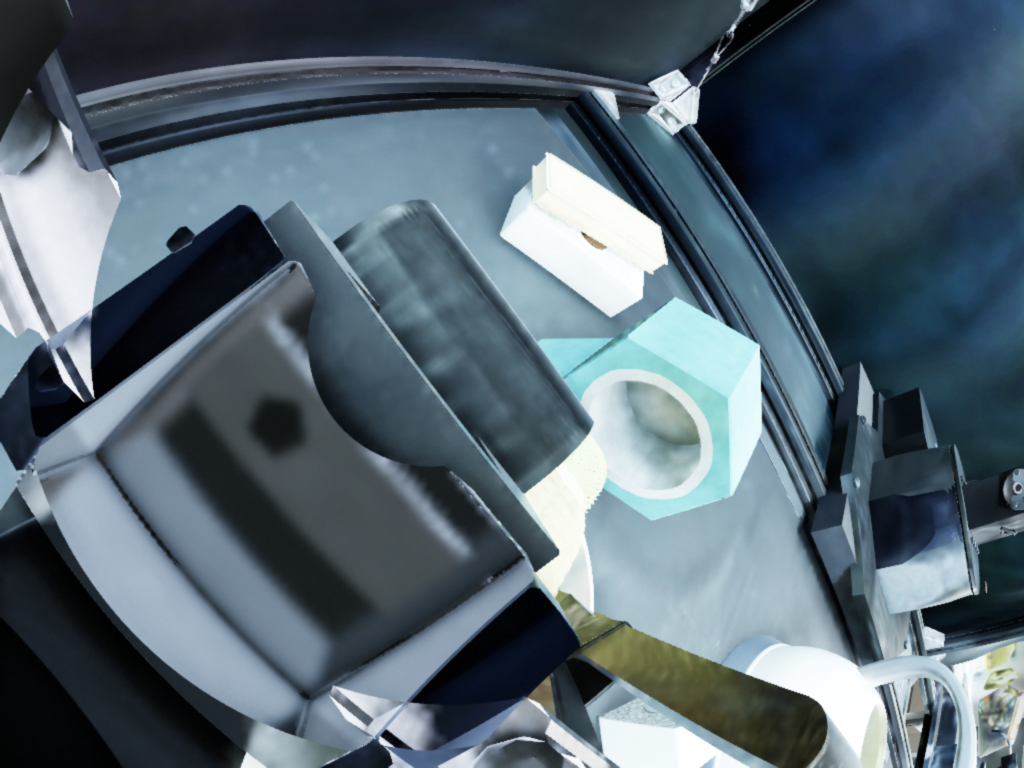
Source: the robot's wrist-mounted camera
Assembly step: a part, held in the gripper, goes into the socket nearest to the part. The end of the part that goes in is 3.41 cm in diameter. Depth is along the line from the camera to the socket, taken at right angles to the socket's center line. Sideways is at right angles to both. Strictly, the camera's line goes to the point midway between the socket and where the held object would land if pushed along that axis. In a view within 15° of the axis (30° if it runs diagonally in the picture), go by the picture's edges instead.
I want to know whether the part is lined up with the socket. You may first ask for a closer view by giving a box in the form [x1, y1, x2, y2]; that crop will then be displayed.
[350, 240, 700, 590]
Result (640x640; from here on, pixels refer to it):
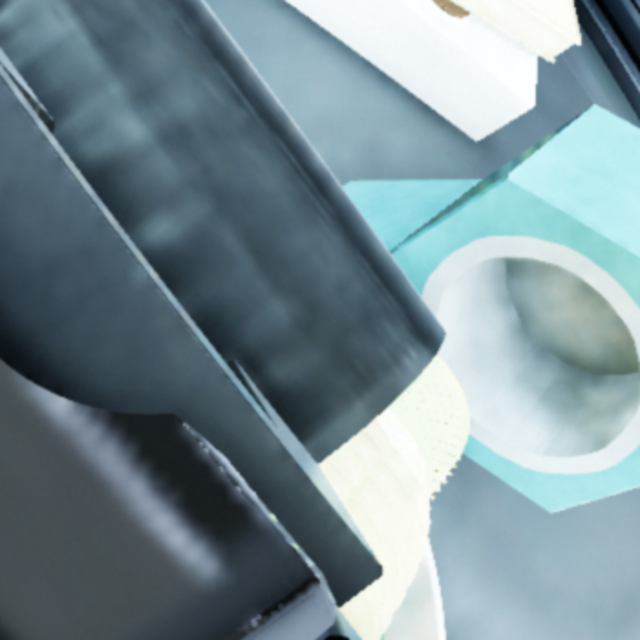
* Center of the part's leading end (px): (388, 400)
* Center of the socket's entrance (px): (533, 362)
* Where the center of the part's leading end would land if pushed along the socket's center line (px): (464, 326)
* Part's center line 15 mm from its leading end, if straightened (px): (324, 461)
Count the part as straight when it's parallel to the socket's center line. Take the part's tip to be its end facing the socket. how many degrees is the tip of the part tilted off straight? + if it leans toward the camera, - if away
-3.3°
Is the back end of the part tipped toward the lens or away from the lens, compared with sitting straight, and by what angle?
Toward the lens, 3.3°
